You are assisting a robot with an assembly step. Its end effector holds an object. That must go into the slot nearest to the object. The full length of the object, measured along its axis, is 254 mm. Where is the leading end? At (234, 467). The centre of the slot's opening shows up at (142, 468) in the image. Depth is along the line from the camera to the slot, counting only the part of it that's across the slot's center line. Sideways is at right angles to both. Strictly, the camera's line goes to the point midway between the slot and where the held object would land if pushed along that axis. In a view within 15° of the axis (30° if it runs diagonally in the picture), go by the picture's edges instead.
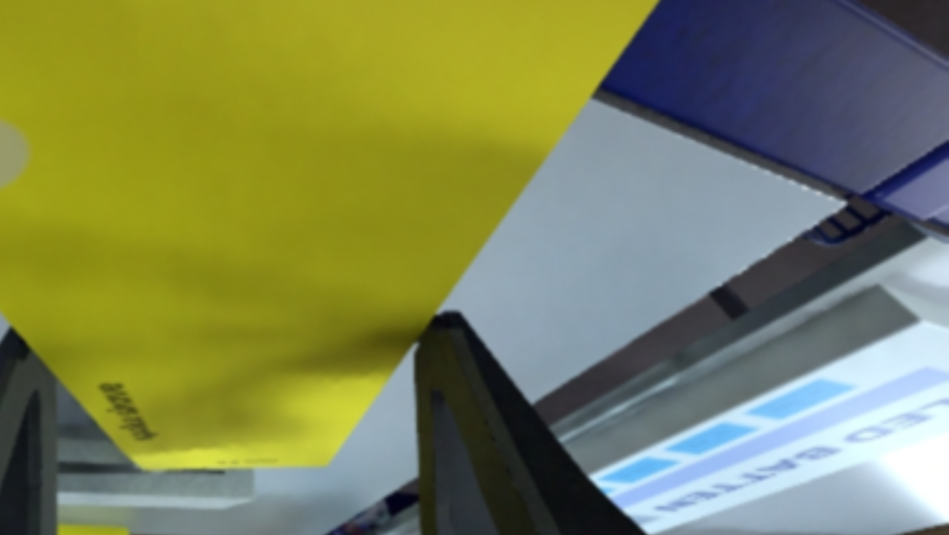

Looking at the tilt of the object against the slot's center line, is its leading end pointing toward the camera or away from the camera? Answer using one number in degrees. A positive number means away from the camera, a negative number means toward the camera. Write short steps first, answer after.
Leading end at (234, 467)
50 mm back along its center line: (233, 437)
If it were straight, that would be at (293, 441)
The difference has a component of 44.7 px toward the camera
At about 2.64 px/mm, that's 44.7 / 2.64 = 16.9 mm
Its tail end leans asin(16.9 / 50) = 20° that way, so its leading end points away from the camera
Answer: +20
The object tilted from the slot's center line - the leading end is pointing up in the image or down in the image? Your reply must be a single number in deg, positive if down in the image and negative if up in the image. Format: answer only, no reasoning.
+12
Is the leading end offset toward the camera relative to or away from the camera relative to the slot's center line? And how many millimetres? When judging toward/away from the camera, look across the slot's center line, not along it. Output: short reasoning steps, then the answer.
Leading end at (234, 467), slot at (142, 468)
Gap along the axis ≈ 24.2 mm
Pushed straight in, it lands at (213, 476)
Its miss has a component of 59.7 px away from the camera
Scale that way ≈ 2.13 px/mm
Offset = 59.7 / 2.13 = 28.0 mm
Answer: away, 28.0 mm
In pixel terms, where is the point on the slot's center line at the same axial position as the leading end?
(157, 457)
